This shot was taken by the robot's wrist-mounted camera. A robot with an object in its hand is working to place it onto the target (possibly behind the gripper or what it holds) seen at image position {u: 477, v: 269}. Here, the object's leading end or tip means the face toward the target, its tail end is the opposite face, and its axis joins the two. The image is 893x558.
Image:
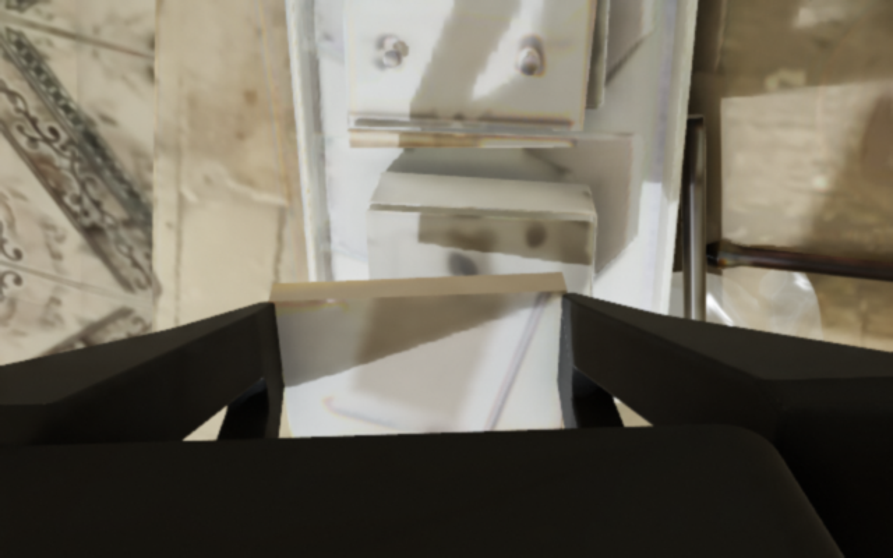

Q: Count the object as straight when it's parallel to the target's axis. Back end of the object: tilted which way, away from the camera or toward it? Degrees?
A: Away from the camera, 3°
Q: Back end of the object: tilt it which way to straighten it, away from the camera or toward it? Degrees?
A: Toward the camera, 3°
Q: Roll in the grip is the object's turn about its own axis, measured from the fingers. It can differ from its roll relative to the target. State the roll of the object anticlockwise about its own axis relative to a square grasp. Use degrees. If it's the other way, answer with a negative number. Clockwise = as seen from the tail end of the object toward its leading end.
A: 2
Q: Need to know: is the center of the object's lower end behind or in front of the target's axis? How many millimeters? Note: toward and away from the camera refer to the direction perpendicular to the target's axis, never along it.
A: Behind, 2 mm
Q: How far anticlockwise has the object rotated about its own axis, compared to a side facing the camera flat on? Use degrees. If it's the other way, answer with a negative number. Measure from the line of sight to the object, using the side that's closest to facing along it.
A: 3
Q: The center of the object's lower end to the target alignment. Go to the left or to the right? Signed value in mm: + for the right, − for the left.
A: 4
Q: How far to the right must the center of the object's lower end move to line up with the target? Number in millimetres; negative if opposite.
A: 4
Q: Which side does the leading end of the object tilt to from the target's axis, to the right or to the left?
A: Left
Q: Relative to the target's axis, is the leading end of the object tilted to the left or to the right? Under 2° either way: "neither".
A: Left
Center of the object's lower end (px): [423, 345]
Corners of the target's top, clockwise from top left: [363, 209], [597, 220], [591, 328], [369, 313]
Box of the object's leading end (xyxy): [273, 267, 562, 416]
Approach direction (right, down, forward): [0.18, -0.41, 0.90]
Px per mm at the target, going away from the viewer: 4.5
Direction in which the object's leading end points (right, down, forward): [-0.03, -0.53, 0.85]
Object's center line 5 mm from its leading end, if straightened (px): [416, 360]
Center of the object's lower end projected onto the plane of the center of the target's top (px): [455, 269]
